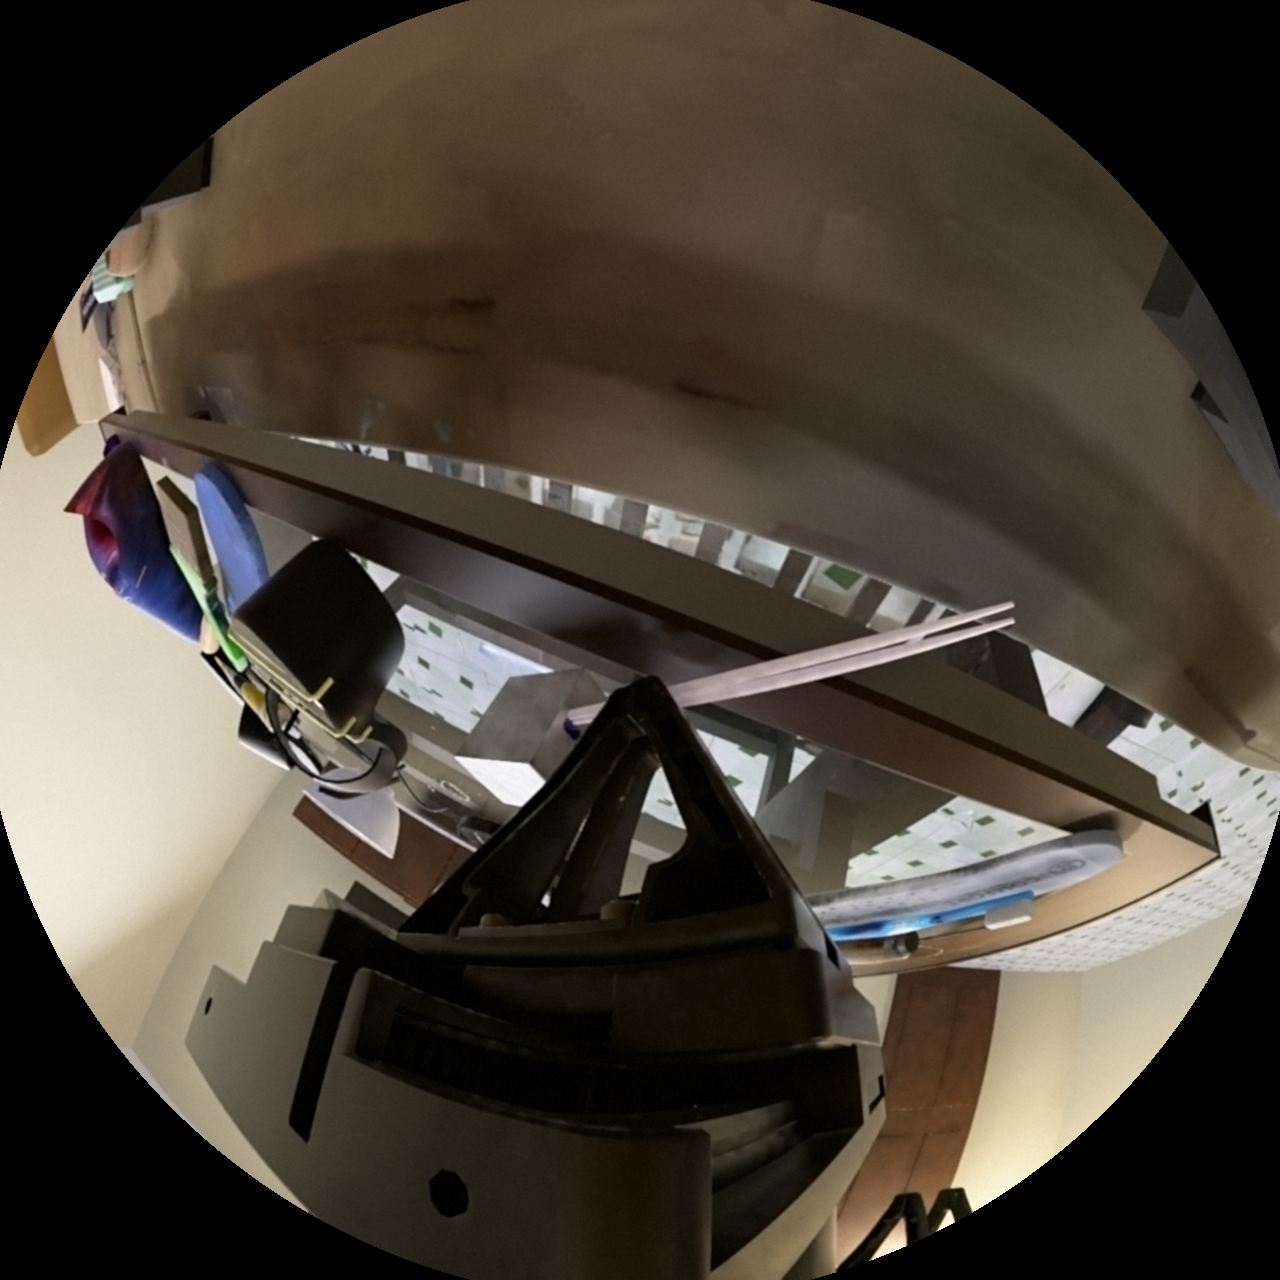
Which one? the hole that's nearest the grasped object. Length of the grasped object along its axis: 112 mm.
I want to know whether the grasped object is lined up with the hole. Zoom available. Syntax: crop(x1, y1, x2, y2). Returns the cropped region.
crop(540, 660, 640, 760)
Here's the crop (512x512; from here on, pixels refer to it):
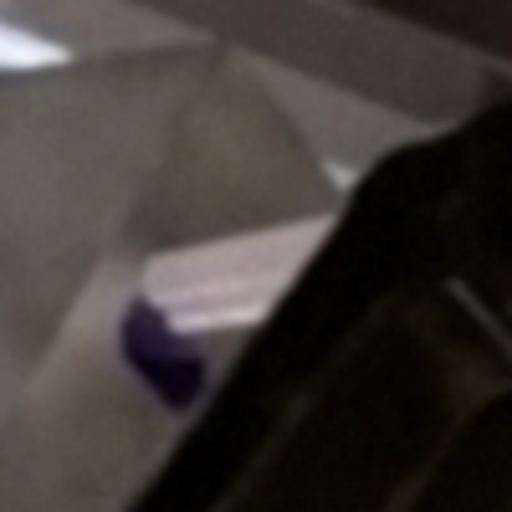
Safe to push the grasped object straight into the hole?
Not yet. Tilt the grasped object's rear end 7° down in the image and 3° towards the camera, pivoting on its leading end. Shift the grasped object 3.4 mm down in the image. Then slide it straight in.
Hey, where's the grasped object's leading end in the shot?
(172, 294)
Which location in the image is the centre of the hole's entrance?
(165, 356)
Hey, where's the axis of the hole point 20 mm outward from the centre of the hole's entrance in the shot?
(456, 352)
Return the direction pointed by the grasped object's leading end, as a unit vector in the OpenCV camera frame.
[-0.83, 0.24, 0.50]
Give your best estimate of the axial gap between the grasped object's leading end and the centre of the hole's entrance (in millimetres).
0.8 mm
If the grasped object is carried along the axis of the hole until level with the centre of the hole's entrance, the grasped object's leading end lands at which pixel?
(161, 295)
